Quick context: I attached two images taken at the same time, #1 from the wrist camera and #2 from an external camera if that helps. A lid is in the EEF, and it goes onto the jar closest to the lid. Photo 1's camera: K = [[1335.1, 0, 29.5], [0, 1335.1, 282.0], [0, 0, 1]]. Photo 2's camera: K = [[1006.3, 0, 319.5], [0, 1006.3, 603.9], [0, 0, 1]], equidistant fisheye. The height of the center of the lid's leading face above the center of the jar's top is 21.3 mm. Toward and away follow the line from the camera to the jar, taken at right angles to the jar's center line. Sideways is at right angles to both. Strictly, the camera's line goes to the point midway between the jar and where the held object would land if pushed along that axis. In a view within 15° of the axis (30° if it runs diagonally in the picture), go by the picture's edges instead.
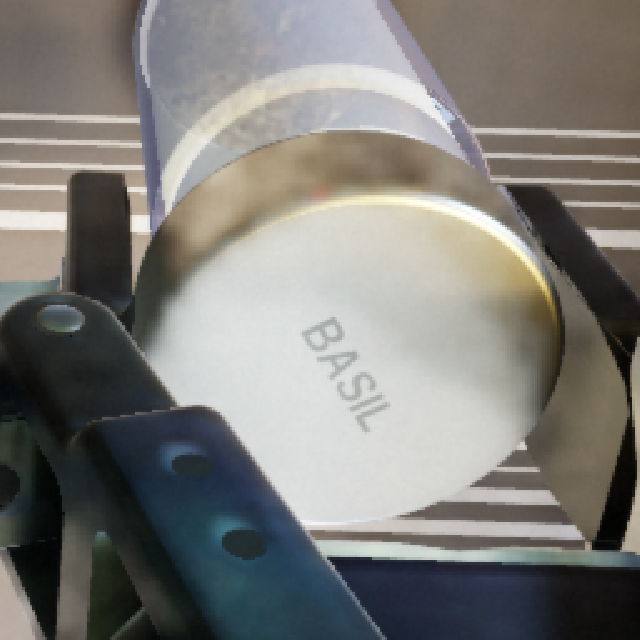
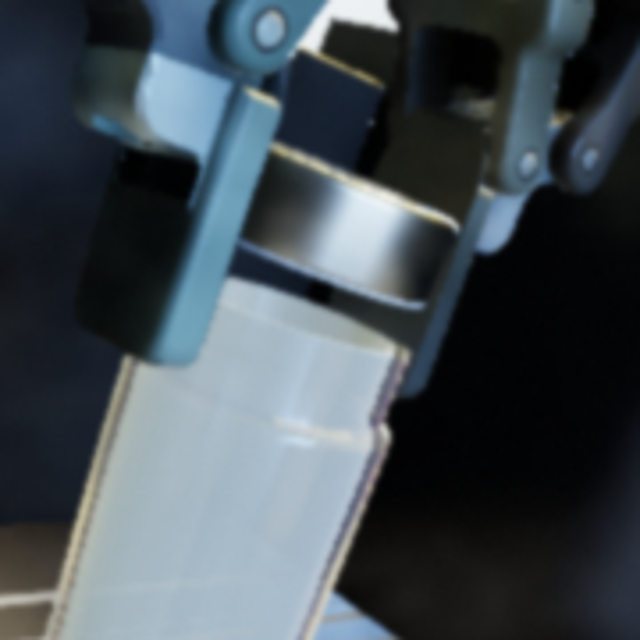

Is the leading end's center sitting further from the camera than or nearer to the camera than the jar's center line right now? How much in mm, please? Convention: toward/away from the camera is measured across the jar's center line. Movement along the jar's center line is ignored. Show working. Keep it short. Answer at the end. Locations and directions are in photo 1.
Photo 1: leading end at (328, 302), jar at (322, 231)
Photo 2: leading end at (289, 247), jar at (264, 380)
Let g be the gap along the axis, d the offset away from photo 1's camera, and s the offset to the right in photo 1
s ≈ -1.9 mm
In photo 1 it looks 7.9 mm out along the axis: 0.49 g + 0.87 d + 0.01 s = 7.9
In photo 2 it looks 20.7 mm out along the axis: 0.98 g - 0.07 d + 0.19 s = 20.7
Solving: g = 21.3 mm, d = -2.9 mm
So: Nearer, 2.9 mm

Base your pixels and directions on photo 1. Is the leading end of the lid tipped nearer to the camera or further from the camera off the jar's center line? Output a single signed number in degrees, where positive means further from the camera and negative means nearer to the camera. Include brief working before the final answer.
If it were straight, the lid would be seen about 32° from end-on
It's seen about 36° from end-on
Its rear end leans 36 - 32 = 4° further from the camera, so its leading end points nearer to the camera
So: -4

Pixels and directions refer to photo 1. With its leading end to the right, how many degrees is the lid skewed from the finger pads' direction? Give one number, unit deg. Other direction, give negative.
0
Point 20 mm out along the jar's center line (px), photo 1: (349, 311)
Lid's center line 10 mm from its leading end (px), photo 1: (344, 354)
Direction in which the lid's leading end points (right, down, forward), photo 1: [0.02, -0.55, 0.83]
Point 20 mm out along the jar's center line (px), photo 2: (307, 261)
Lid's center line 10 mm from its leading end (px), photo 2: (315, 187)
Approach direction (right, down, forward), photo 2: [-0.34, 0.86, 0.39]
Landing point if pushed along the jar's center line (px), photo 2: (243, 374)
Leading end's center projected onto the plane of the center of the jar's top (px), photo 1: (302, 217)

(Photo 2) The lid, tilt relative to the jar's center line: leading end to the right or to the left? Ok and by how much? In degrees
Left, 3 degrees

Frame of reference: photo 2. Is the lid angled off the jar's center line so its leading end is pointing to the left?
Yes

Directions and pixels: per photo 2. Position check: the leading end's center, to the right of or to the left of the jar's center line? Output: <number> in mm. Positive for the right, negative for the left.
-3.4

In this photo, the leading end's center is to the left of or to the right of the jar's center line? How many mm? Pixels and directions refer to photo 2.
Left, 3.4 mm
